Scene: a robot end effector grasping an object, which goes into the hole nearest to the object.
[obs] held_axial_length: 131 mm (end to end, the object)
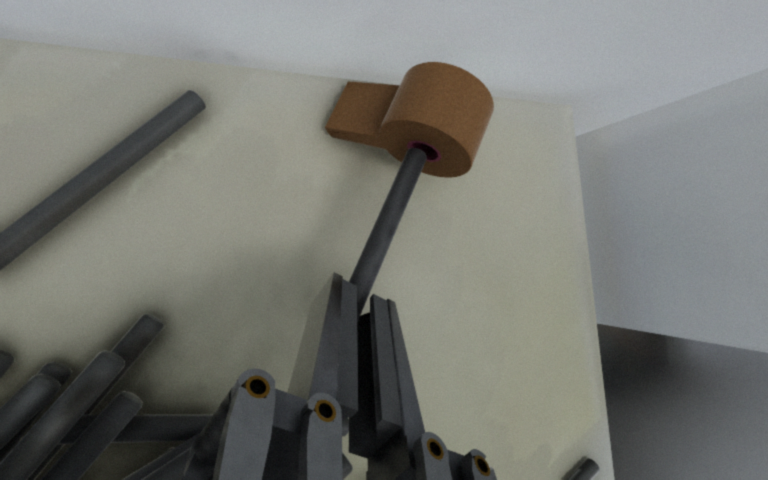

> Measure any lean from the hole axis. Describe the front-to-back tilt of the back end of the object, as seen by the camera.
Leaning toward the camera
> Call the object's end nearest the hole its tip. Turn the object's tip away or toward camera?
toward
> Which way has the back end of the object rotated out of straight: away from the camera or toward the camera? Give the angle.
Toward the camera, 3.8°
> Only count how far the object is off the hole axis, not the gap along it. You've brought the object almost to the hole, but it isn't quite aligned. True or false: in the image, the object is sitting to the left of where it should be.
True
